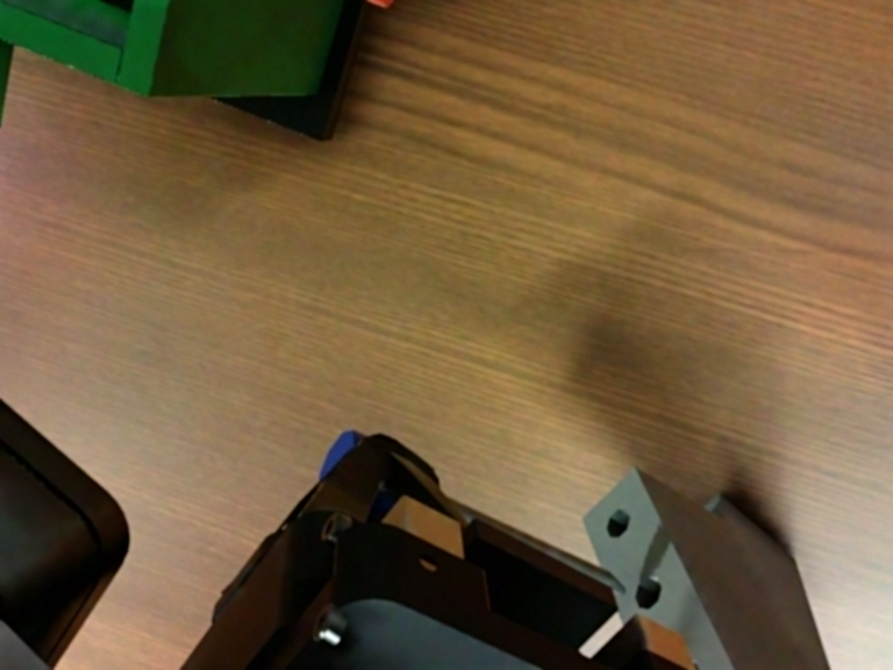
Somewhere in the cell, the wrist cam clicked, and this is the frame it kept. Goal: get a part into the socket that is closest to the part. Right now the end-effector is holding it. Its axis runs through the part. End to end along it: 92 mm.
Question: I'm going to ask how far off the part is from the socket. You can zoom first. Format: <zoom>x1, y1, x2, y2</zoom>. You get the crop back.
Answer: <zoom>570, 550, 690, 670</zoom>
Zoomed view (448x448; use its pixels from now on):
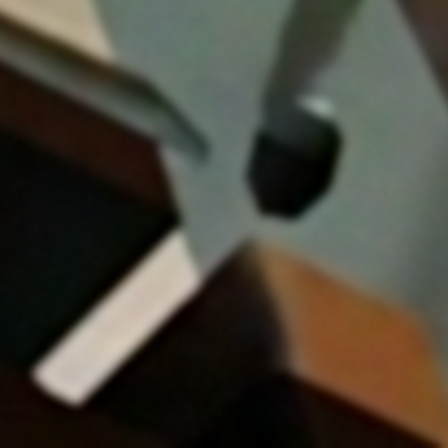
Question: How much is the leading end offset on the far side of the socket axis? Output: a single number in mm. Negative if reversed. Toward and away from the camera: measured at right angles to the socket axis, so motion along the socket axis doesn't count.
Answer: +4
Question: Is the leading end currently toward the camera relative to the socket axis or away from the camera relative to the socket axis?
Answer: Away
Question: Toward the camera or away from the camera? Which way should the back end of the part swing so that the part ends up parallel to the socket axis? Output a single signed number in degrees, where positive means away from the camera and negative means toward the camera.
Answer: -3
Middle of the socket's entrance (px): (293, 159)
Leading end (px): (200, 155)
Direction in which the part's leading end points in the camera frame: [0.81, 0.44, 0.38]
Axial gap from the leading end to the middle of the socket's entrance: 4 mm
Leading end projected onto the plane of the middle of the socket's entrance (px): (241, 176)
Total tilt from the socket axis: 3 degrees
